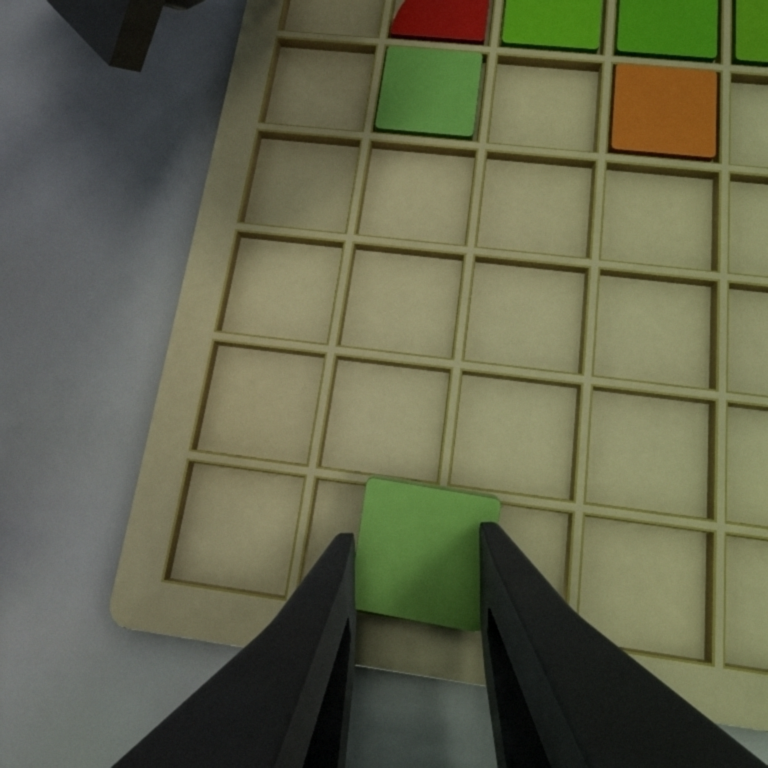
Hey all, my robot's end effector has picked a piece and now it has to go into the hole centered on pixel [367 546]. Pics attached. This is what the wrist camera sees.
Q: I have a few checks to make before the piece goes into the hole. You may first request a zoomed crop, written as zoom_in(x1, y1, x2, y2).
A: zoom_in(260, 298, 730, 768)
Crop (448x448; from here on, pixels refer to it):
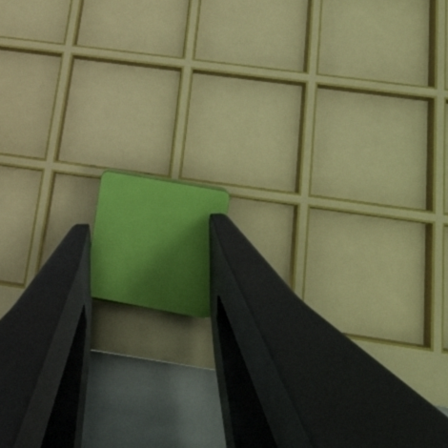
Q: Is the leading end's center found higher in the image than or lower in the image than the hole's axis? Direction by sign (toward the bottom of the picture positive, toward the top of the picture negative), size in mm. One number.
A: 0
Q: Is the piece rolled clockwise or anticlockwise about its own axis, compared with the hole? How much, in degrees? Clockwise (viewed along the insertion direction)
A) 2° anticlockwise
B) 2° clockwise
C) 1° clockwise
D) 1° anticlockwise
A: B
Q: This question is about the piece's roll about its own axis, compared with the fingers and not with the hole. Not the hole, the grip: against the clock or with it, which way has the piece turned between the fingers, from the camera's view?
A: with
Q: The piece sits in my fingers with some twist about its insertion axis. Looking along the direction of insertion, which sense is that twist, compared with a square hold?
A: Clockwise
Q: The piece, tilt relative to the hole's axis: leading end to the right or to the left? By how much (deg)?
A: 3° right
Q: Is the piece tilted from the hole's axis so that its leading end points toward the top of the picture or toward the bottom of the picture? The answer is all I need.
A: up
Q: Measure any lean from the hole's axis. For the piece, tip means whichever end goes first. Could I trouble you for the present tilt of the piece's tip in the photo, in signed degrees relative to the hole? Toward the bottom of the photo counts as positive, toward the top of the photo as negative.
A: -15°
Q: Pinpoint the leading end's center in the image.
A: (156, 238)
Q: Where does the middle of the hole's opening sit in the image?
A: (102, 236)
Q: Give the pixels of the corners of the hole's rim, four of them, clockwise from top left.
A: (53, 171), (167, 187), (154, 306), (34, 287)
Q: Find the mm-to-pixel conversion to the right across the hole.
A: 4.4
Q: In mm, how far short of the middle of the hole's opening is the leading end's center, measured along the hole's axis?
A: Unclear from nearly end-on: probably 10 to 24 mm. A side view would settle it.
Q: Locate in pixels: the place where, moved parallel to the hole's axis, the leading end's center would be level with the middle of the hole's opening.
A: (155, 237)
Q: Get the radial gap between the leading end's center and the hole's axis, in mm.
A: 12
